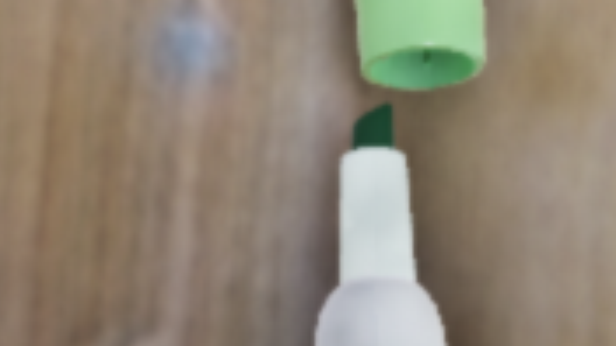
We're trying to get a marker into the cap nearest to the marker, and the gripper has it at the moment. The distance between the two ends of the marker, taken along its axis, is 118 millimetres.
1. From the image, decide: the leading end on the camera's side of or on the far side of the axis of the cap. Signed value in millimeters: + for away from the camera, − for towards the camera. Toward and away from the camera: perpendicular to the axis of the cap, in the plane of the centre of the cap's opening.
-1
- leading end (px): (378, 103)
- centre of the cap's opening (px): (423, 69)
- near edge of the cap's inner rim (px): (422, 49)
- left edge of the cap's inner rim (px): (369, 72)
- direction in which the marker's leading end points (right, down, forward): [-0.03, -0.99, 0.10]
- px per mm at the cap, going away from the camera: 2.8
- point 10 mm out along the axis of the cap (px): (427, 146)
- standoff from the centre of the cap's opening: 4 mm
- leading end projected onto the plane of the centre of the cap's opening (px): (377, 69)
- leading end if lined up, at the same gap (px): (424, 103)
